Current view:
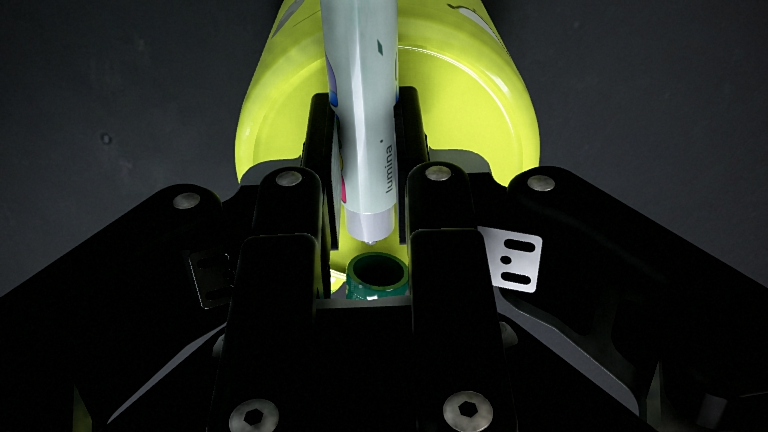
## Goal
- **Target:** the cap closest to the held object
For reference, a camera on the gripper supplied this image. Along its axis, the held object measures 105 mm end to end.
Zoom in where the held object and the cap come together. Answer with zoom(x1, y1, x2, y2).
zoom(200, 110, 450, 360)
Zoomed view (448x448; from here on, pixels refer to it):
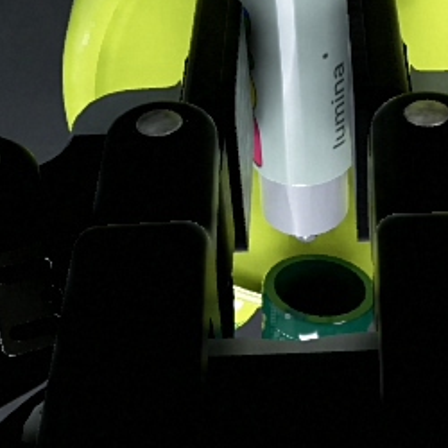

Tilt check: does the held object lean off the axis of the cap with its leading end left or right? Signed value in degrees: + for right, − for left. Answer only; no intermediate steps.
7

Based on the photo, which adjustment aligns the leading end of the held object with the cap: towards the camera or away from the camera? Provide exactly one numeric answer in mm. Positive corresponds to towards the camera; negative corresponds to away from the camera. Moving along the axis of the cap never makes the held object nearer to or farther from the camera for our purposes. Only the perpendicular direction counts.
2.7

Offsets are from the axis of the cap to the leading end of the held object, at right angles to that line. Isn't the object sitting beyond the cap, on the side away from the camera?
Yes

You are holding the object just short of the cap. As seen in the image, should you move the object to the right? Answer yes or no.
Yes

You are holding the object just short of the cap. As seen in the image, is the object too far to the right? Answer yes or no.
No

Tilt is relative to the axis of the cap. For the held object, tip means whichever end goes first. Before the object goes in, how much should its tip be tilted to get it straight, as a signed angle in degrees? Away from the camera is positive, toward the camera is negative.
-12°

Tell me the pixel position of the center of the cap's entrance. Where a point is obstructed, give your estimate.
(320, 287)

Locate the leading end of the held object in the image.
(306, 238)

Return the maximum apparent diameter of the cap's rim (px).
92

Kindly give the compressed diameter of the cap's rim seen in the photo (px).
56

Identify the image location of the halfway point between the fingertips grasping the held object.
(298, 28)

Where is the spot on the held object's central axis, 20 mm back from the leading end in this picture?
(301, 144)

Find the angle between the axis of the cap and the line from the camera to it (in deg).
53

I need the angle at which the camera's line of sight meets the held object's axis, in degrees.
44

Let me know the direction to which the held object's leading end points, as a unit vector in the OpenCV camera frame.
[0.02, 0.72, 0.69]

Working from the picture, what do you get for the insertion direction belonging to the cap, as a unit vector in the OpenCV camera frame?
[-0.11, 0.84, 0.54]

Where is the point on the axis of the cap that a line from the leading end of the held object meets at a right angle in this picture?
(324, 250)

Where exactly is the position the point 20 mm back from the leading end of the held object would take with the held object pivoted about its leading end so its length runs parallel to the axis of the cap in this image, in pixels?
(319, 129)
